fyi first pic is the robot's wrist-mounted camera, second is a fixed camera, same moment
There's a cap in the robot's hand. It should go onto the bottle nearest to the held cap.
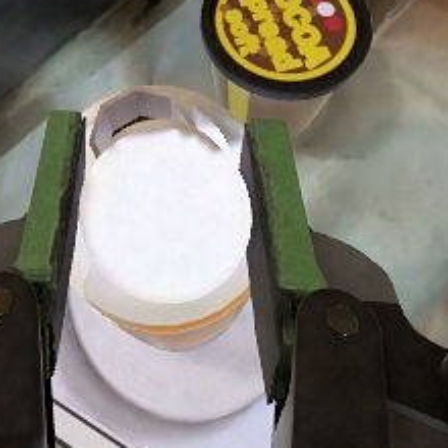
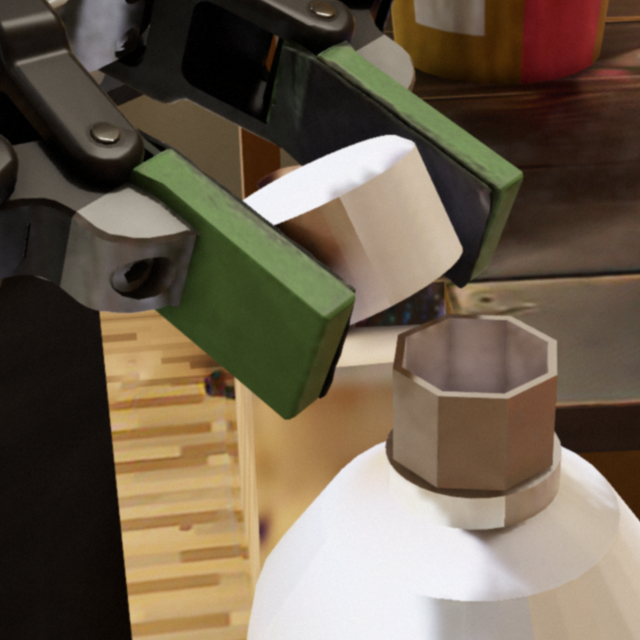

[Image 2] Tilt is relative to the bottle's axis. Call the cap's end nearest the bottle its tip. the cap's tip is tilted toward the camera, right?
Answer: yes
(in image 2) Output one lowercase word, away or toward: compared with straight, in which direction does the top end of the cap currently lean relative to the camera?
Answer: away
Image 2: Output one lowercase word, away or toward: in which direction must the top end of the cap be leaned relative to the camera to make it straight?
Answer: toward
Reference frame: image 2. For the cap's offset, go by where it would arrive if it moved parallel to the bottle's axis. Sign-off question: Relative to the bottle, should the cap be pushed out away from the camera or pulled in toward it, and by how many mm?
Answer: In toward the camera, 5 mm
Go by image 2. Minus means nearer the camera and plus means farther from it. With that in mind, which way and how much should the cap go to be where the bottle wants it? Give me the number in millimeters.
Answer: -5 mm
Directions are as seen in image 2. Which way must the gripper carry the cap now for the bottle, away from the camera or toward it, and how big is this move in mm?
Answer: Toward the camera, 5 mm.
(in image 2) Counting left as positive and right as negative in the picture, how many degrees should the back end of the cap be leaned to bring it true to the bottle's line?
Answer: -25°
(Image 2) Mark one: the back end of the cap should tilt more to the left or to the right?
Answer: right
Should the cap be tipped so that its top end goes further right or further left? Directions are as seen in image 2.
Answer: right
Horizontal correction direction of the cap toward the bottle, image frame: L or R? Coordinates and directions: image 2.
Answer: R
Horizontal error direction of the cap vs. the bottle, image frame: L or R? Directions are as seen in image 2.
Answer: L
